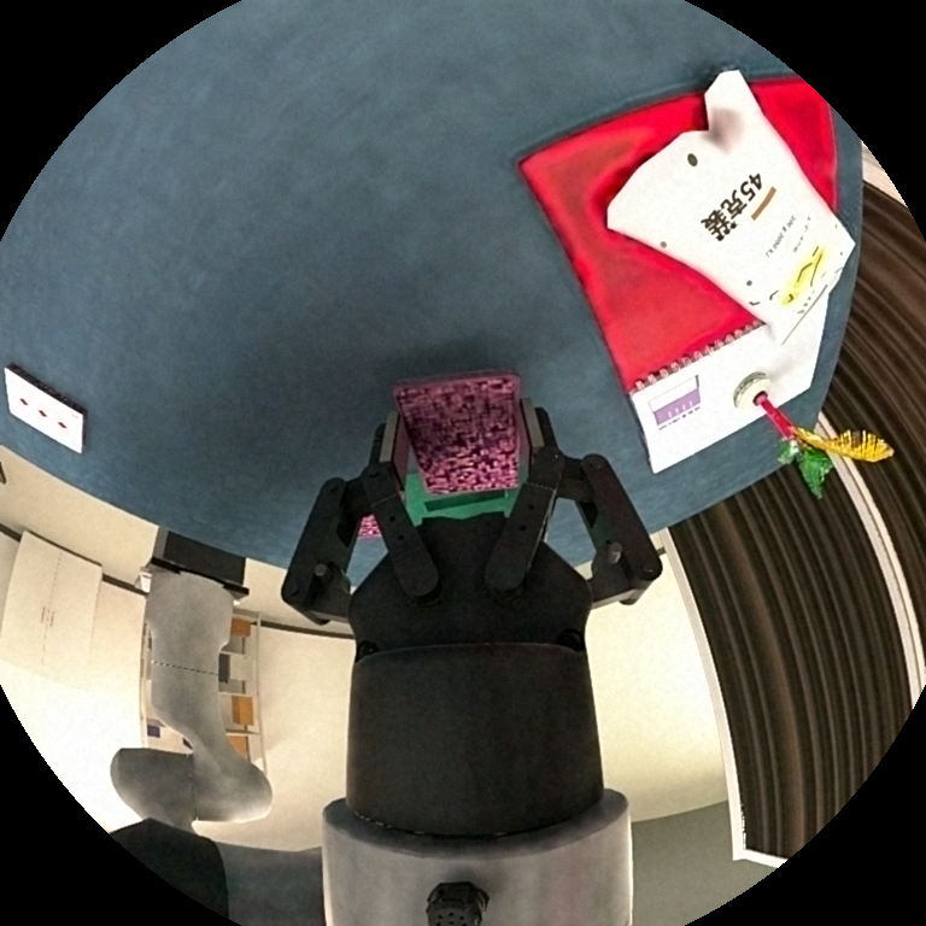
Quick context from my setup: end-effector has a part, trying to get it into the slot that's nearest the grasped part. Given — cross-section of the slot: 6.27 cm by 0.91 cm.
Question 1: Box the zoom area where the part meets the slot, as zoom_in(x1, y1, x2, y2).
zoom_in(390, 340, 610, 560)
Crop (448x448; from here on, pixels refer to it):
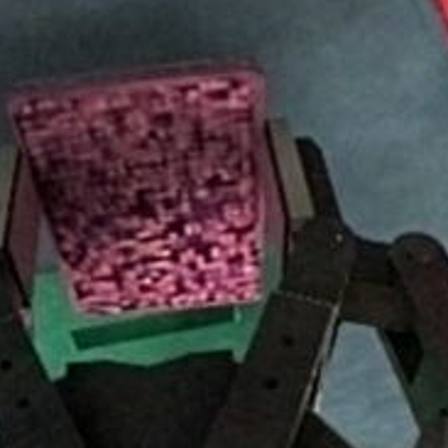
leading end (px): (168, 301)
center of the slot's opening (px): (153, 325)
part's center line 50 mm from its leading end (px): (151, 194)
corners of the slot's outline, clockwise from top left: (68, 330), (235, 299), (240, 320), (71, 352)
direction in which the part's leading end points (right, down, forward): [0.11, 0.62, 0.78]
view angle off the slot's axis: 29 deg
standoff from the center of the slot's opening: 31.9 mm
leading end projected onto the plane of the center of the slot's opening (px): (176, 347)
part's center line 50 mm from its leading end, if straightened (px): (151, 204)
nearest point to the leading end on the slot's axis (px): (143, 279)
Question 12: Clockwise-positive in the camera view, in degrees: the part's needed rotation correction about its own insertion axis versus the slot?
-6°
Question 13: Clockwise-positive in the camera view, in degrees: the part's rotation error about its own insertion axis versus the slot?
6°
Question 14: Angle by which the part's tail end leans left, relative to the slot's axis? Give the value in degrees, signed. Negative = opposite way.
-1
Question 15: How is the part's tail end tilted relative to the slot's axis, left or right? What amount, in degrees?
right, 1 deg
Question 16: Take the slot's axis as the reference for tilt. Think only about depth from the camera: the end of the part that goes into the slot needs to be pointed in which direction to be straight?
Away from the camera
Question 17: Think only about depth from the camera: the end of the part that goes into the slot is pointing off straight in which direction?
Toward the camera
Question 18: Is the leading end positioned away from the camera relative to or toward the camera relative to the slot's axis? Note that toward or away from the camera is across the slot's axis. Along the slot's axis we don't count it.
toward
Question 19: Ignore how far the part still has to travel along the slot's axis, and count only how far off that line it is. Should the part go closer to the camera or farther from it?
Farther
